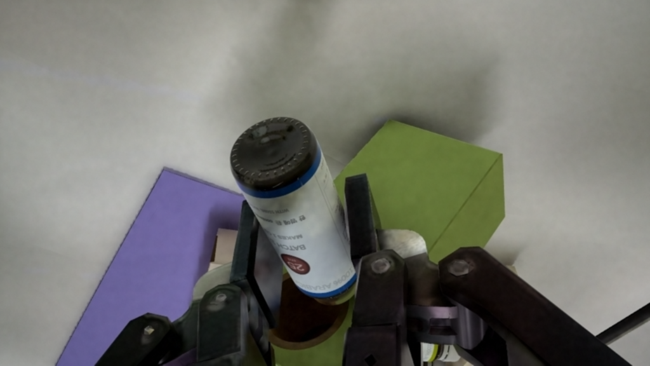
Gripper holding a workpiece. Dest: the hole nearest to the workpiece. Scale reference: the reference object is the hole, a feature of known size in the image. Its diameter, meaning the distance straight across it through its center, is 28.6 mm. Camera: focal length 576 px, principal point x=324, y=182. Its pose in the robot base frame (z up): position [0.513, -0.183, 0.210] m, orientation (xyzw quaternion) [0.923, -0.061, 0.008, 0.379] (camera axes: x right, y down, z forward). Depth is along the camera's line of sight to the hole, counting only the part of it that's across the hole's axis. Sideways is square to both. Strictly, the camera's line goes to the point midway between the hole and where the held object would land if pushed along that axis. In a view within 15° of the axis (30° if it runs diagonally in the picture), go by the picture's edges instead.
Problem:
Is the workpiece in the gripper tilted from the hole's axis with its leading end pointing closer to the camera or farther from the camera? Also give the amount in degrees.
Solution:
Farther, 4 degrees

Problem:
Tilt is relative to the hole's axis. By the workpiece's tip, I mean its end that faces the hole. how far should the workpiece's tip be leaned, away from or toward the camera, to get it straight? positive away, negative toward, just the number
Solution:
-4°

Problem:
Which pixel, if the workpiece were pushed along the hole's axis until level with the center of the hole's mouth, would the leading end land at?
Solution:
x=339, y=295

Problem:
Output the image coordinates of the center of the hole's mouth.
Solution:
x=302, y=306

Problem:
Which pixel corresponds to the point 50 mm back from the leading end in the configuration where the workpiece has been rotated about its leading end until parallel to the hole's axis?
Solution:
x=294, y=183

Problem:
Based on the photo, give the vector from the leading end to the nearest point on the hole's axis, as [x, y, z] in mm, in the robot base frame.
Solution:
[-13.8, -1.9, 1.6]

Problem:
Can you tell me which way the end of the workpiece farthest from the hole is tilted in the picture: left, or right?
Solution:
Left

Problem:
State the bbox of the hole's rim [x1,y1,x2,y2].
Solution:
[264, 272, 341, 342]

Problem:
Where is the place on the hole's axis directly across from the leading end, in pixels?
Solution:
x=295, y=292

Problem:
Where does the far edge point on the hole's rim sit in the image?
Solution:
x=290, y=277

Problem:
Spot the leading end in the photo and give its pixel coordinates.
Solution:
x=334, y=281

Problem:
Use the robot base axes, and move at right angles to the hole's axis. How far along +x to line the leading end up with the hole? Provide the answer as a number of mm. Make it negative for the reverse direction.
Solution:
-13.8

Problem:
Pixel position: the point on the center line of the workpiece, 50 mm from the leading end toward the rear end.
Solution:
x=292, y=193

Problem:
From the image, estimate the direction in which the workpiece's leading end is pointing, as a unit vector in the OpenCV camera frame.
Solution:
[0.25, 0.63, 0.74]

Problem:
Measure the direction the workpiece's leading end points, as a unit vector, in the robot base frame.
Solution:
[0.15, -0.99, -0.07]

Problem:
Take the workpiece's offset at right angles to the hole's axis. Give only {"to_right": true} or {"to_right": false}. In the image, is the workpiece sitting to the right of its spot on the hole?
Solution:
{"to_right": true}

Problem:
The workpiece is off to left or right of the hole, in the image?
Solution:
Right
